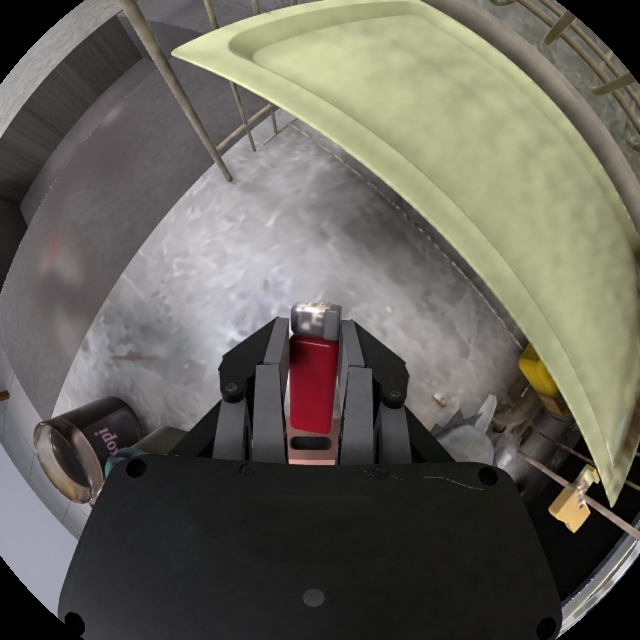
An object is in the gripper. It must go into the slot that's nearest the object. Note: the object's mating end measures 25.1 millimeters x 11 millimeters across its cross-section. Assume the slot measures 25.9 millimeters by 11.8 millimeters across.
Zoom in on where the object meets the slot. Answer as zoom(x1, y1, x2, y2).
zoom(180, 280, 450, 550)
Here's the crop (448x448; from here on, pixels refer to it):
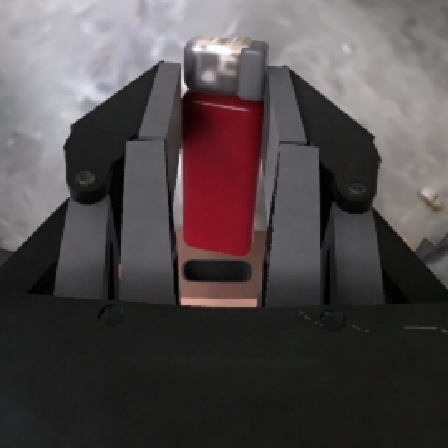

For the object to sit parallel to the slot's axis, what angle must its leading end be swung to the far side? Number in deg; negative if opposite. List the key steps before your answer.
Leading end at [217, 246]
50 mm back along its center line: [222, 128]
If it were straight, that would be at [221, 129]
The difference has a component of 0.9 px to the far side
At about 1.67 px/mm, that's 0.9 / 1.67 = 0.5 mm
Its tail end leans asin(0.5 / 50) = 1° that way, so its leading end points to the near side
So: 1

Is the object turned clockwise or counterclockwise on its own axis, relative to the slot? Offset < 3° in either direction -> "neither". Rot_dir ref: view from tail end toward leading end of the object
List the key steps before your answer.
Across its leading end, its midline runs from [186, 240] to [248, 252]
Matched to the slot, that would run from [185, 245] to [249, 246]
So it's rolled about 14° clockwise
So: Clockwise

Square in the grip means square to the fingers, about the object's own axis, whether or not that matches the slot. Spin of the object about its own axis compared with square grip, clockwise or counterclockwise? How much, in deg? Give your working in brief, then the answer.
Across its leading end, its midline runs from [186, 240] to [248, 252]
Square in the fingers, that would run from [185, 245] to [249, 247]
So it's rolled about 13° clockwise
So: Clockwise, 13°

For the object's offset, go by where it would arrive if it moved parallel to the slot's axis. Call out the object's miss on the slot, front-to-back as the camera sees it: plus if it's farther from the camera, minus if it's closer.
-6.4 mm

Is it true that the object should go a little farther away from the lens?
Yes

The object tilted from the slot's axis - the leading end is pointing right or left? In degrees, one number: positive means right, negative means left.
-1
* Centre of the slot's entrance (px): [216, 270]
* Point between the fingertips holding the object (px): [222, 106]
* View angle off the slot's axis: 42°
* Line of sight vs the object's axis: 45°
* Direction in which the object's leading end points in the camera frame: [-0.05, 0.93, 0.37]
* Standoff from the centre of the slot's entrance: 20.7 mm
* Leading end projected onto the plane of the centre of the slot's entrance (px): [216, 282]
